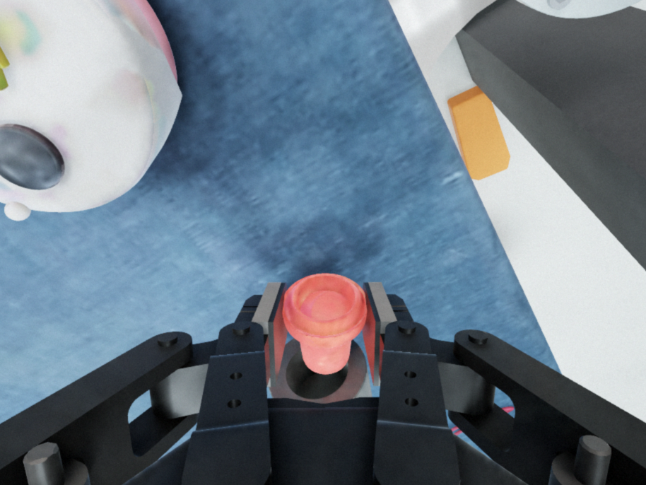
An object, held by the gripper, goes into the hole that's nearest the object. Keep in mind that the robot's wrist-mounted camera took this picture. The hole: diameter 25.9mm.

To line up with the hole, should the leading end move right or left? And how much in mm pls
left, 5 mm
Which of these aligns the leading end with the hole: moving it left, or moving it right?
left
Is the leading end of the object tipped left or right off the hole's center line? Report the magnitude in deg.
left, 8°
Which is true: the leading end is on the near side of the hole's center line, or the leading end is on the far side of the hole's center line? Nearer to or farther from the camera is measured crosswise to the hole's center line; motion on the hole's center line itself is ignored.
far side
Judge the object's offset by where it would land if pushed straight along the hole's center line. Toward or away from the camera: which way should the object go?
Toward the camera
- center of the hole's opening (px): (316, 369)
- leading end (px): (326, 356)
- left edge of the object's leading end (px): (303, 361)
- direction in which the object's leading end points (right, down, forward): [0.00, 0.78, 0.63]
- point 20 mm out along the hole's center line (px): (307, 339)
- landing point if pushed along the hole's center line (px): (327, 360)
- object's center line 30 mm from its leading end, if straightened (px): (312, 307)
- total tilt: 9°
